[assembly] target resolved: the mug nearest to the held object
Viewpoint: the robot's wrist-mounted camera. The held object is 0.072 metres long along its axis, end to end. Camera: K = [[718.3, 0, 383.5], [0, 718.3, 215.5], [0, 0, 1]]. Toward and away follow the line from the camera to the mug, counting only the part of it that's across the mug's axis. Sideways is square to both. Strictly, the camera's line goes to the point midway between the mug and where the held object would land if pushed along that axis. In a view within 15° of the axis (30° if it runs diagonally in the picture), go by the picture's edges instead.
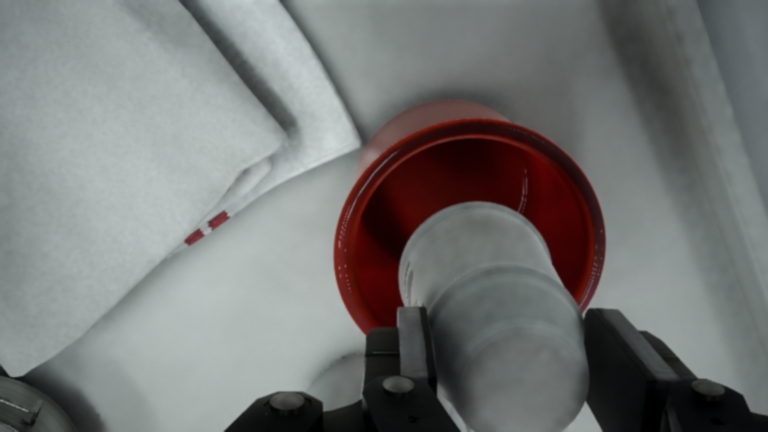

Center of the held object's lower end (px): (474, 275)
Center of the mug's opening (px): (469, 255)
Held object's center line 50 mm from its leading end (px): (504, 346)
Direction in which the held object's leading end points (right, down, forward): [-0.02, -0.25, 0.97]
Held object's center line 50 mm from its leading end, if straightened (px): (508, 360)
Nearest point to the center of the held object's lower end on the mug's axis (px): (481, 287)
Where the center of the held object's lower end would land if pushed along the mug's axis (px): (462, 244)

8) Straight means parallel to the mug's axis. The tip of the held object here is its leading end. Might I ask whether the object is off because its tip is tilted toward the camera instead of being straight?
No

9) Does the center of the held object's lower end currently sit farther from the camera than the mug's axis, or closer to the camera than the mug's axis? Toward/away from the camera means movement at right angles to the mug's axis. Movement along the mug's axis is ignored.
Closer

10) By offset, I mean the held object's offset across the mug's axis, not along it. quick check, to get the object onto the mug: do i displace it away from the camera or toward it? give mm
away from the camera, 4.8 mm
